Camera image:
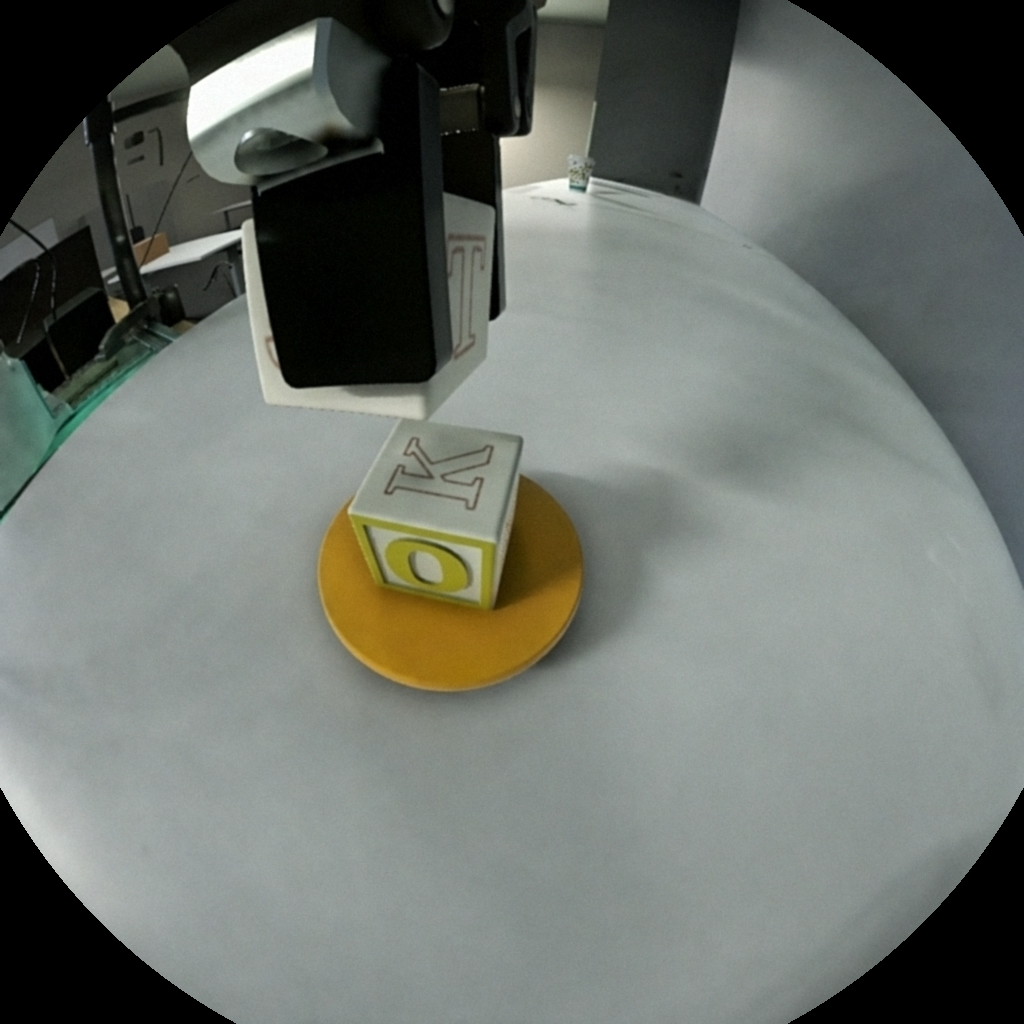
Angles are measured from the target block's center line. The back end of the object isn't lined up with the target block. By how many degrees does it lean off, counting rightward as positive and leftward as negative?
+3°
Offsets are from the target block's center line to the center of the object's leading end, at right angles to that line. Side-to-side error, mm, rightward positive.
-9.1 mm
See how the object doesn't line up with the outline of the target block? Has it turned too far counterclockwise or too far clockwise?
clockwise
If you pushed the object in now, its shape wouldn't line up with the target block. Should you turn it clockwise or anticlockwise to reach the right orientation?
Turn it anticlockwise.
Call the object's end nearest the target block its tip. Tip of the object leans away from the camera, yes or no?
No
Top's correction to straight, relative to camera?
12° toward the camera.
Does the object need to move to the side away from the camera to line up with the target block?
No
